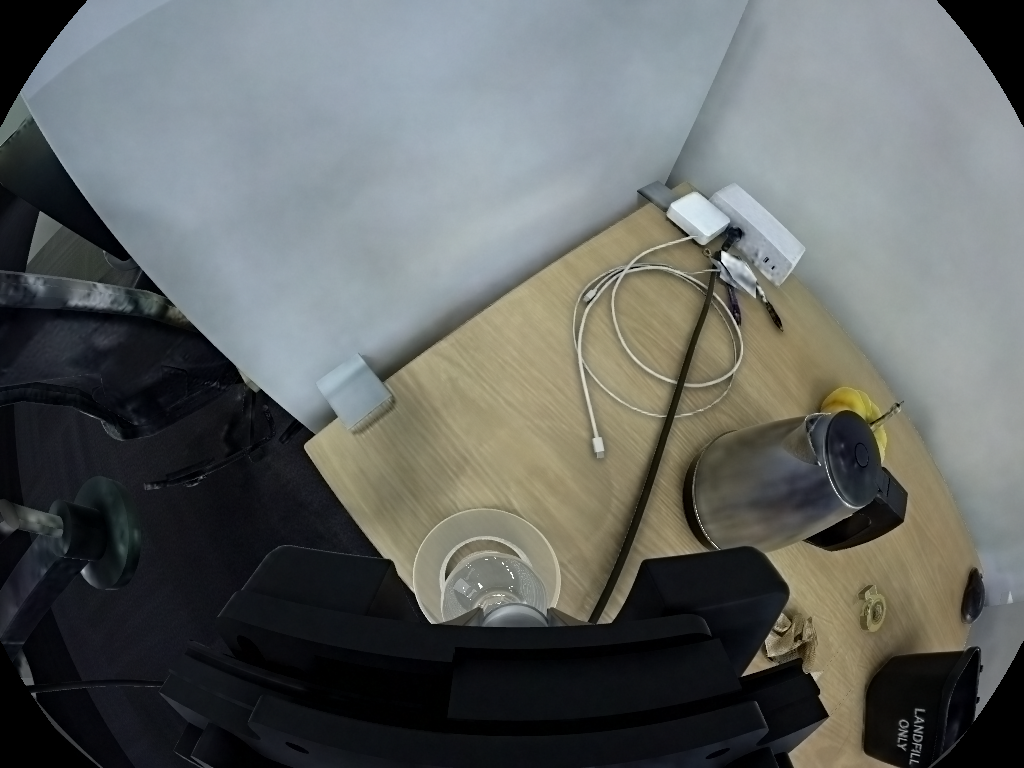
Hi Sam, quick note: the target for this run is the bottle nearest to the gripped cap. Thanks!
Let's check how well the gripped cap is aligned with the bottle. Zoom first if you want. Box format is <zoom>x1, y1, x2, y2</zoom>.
<zoom>450, 580, 580, 710</zoom>
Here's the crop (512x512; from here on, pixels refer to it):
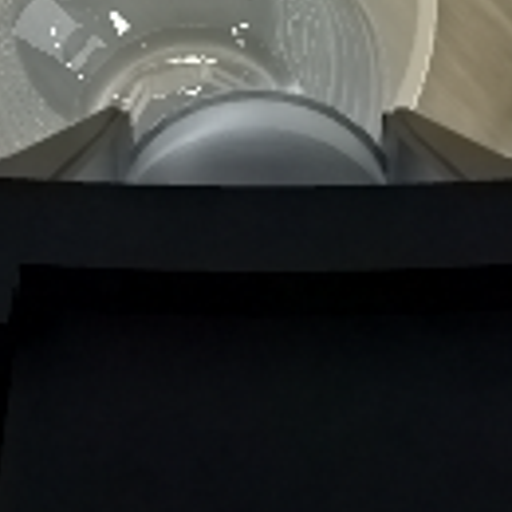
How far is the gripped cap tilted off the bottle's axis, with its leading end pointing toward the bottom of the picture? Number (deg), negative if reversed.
-5
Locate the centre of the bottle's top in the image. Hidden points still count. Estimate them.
(200, 156)
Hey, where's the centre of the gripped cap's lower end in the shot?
(256, 221)
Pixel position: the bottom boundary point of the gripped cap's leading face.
(256, 348)
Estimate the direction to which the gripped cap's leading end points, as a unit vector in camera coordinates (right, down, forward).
[0.01, 0.31, 0.95]
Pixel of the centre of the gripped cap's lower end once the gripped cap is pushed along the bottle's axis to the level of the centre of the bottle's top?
(225, 158)
